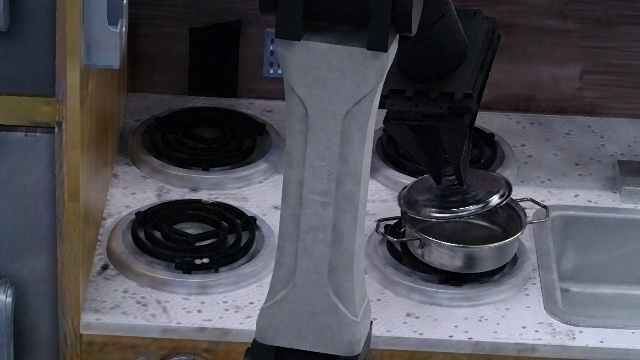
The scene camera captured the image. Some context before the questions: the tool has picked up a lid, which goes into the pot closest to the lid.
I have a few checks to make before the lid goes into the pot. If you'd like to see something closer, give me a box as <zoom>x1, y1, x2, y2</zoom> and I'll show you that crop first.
<zoom>340, 70, 630, 360</zoom>
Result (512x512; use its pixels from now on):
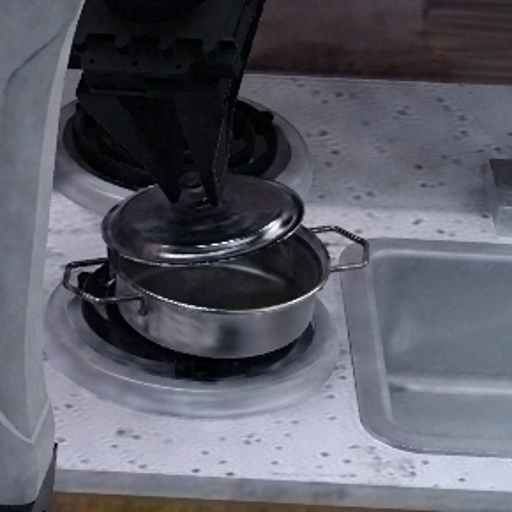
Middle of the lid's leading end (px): (202, 220)
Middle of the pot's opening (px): (218, 253)
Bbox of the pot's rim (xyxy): [112, 200, 325, 308]
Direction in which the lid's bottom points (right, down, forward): [0.14, 0.90, 0.42]
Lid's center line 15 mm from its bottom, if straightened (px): (205, 190)
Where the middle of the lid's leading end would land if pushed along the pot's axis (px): (200, 243)

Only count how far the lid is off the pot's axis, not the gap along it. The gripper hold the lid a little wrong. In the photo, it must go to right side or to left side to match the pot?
Right side

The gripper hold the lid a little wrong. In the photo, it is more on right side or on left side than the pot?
Left side

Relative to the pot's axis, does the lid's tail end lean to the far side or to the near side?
Far side

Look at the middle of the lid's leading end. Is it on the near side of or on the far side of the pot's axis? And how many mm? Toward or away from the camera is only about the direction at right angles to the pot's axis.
8 mm to the far side

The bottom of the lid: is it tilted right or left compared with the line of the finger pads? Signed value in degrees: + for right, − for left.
0

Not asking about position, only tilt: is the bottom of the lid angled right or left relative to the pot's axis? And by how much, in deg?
11 deg right

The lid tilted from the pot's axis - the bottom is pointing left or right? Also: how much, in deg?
11 deg right
